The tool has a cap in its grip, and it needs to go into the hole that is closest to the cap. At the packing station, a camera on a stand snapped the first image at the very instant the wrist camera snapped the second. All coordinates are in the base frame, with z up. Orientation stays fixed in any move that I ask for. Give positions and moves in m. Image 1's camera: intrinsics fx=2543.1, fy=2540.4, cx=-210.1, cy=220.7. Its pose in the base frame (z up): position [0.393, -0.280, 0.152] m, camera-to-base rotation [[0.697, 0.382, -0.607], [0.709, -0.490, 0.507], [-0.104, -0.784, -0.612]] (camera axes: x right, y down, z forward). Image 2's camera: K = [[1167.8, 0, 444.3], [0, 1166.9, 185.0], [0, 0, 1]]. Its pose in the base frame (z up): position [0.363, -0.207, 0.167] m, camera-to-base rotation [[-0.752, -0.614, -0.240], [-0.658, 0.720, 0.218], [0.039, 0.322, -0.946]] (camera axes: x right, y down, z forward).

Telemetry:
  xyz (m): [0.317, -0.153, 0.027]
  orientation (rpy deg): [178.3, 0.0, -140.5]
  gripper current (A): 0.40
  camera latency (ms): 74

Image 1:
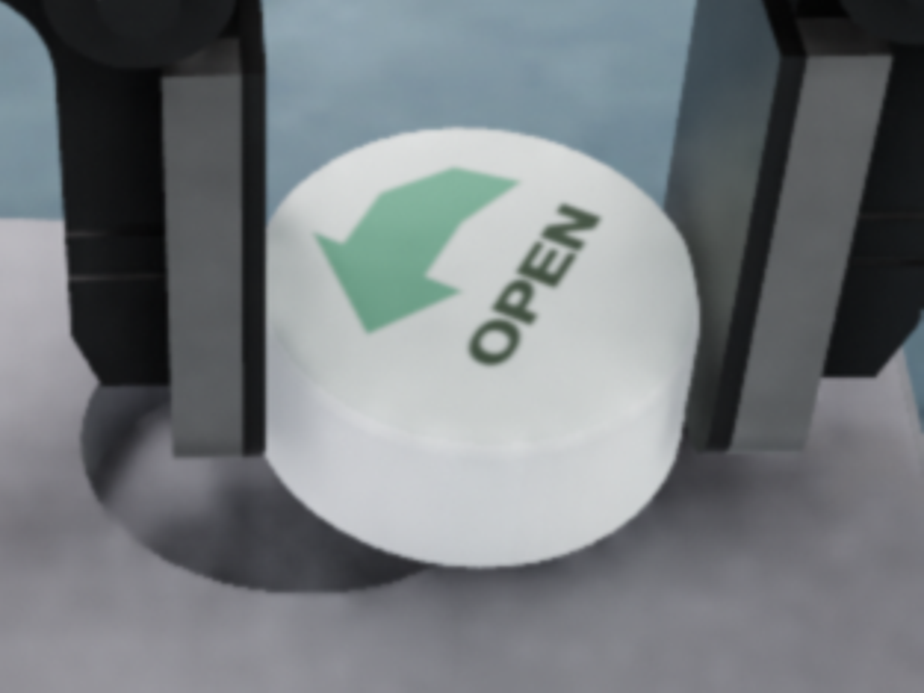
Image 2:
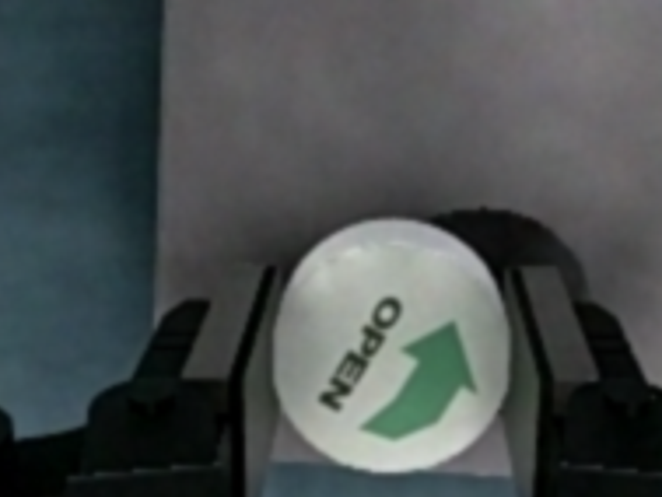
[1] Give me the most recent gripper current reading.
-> 0.40 A
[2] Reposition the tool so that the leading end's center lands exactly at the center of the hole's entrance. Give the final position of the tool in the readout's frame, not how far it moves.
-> [0.308, -0.161, 0.023]
